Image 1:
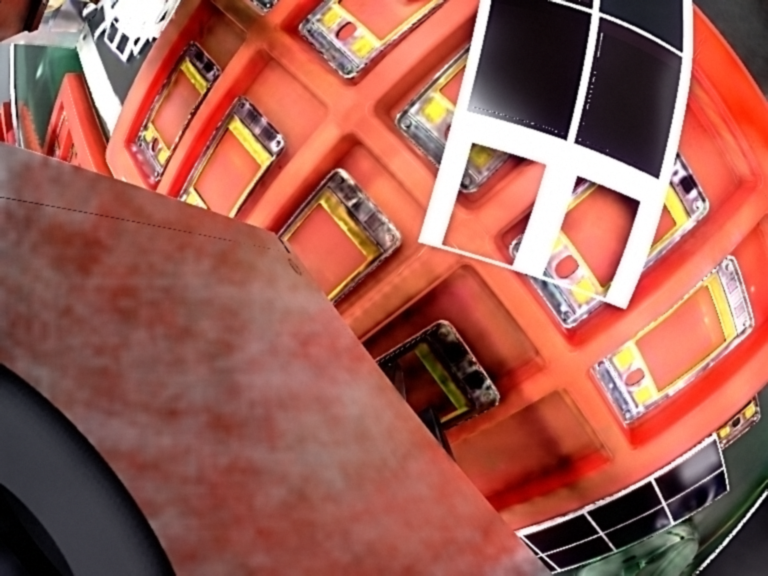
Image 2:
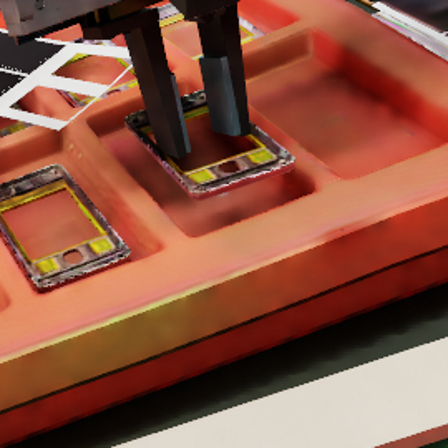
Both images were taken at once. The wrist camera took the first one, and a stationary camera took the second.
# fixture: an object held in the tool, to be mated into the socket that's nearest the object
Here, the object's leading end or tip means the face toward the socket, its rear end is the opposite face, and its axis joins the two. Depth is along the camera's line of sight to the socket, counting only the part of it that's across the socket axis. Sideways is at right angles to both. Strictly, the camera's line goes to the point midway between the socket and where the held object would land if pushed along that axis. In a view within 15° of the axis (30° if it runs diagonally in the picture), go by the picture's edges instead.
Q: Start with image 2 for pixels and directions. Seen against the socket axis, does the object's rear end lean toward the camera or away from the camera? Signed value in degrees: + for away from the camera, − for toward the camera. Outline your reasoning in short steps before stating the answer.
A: If it were straight, the object would be seen about 56° from end-on
It's seen about 61° from end-on
Its rear end leans 61 - 56 = 5° away from the camera, so its leading end points toward the camera
=> 5

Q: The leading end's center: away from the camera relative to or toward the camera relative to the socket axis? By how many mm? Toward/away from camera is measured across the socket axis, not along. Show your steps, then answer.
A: Image 2: leading end at (203, 145), socket at (189, 149)
Image 1: leading end at (393, 403), socket at (405, 384)
Let g be the gap along the axis, d the offset away from image 2's camera, and s the offset to the right in image 2
s ≈ 6.7 mm
In image 2 it looks 1.5 mm out along the axis: 0.83 g + 0.56 d = 1.5
In image 1 it looks 11.0 mm out along the axis: 0.59 g - 0.49 d + 0.65 s = 11.0
Solving: g = 6.0 mm, d = -6.3 mm
=> 6.3 mm toward

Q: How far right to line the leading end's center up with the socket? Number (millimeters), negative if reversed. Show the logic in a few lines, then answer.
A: Leading end at (203, 145), socket at (189, 149)
Gap along the axis ≈ 6.0 mm
Pushed straight in, it lands at (203, 155)
Its miss has a component of 14.1 px right
Scale that way ≈ 2.1 px/mm
Offset = 14.1 / 2.1 = 6.7 mm
=> -6.7

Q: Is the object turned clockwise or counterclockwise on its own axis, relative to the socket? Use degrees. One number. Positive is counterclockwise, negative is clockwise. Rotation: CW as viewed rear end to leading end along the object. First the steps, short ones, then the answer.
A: Across its leading end, its midline runs from (155, 161) to (251, 129)
Matched to the socket, that would run from (157, 162) to (248, 127)
So it's rolled about 5° clockwise
=> -5

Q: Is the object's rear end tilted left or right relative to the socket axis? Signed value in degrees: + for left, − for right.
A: 3

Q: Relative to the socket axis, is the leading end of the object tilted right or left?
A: Right
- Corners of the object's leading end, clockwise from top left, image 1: (301, 402), (445, 314), (503, 397), (354, 464)
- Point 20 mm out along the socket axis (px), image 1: (393, 407)
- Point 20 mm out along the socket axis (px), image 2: (187, 115)
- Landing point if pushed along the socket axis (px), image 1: (397, 396)

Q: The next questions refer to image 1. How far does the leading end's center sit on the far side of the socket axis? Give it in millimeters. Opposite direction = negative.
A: 9.2

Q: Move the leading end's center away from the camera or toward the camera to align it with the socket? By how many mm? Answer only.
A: 9.2 mm toward
